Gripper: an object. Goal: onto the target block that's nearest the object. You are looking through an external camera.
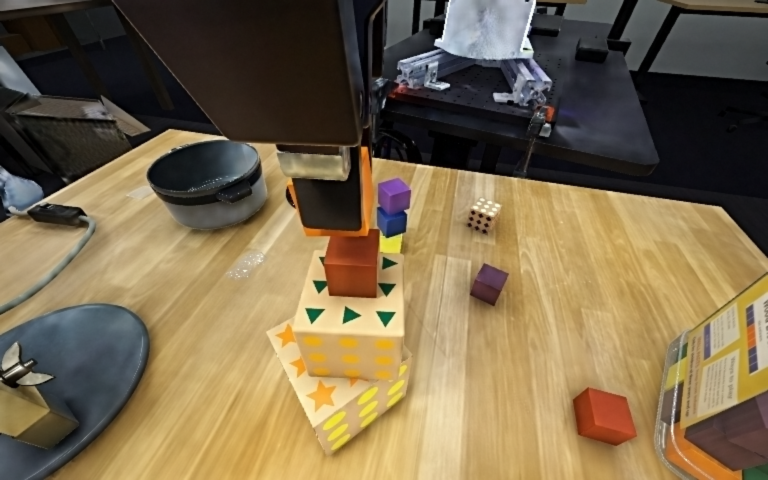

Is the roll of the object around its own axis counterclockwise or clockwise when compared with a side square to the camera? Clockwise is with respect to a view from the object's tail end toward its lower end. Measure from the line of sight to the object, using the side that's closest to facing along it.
Clockwise

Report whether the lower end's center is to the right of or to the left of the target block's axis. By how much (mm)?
4 mm left

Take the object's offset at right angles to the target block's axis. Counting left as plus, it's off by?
4 mm

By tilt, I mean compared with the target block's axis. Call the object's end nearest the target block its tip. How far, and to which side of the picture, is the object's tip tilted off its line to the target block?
6° to the right

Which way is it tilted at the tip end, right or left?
right

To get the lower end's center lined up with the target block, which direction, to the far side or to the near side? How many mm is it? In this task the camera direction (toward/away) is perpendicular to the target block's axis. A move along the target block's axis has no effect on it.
4 mm to the far side

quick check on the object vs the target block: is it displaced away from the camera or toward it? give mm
toward the camera, 4 mm
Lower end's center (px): [342, 216]
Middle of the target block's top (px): [353, 244]
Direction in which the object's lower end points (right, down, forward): [0.09, 0.71, 0.69]
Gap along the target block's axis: 21 mm
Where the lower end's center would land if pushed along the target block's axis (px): [345, 251]
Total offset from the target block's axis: 5 mm
